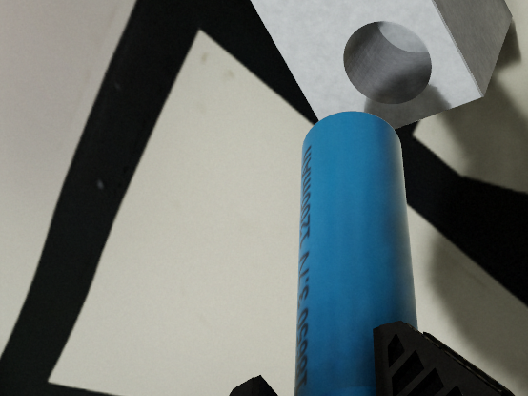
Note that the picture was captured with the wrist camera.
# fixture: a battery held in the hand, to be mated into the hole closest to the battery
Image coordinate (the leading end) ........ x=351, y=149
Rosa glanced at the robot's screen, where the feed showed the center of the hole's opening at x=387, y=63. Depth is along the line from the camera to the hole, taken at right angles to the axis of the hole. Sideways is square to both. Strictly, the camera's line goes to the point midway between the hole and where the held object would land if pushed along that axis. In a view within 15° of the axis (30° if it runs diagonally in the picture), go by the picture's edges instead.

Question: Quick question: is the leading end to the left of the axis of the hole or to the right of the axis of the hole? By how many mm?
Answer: 2 mm right

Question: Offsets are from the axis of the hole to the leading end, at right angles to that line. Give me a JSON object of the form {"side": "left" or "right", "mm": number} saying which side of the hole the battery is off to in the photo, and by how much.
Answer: {"side": "right", "mm": 2}

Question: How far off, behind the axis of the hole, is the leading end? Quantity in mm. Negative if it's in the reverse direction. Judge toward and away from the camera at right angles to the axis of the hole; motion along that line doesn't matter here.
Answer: 0

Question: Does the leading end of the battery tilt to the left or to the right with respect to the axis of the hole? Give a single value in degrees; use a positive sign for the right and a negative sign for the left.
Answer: -18

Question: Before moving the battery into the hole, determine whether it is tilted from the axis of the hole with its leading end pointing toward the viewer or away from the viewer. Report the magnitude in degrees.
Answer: 1° toward

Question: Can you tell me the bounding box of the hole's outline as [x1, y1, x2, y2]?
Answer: [343, 21, 431, 104]

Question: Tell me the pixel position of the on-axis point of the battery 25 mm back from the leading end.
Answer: x=354, y=243

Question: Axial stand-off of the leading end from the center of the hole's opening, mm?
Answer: 35 mm

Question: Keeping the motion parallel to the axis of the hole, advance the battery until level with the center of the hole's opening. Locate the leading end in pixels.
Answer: x=395, y=69

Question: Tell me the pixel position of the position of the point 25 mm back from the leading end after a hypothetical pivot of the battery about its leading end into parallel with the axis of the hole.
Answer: x=311, y=222

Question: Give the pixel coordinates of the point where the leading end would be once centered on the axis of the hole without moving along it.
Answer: x=341, y=142
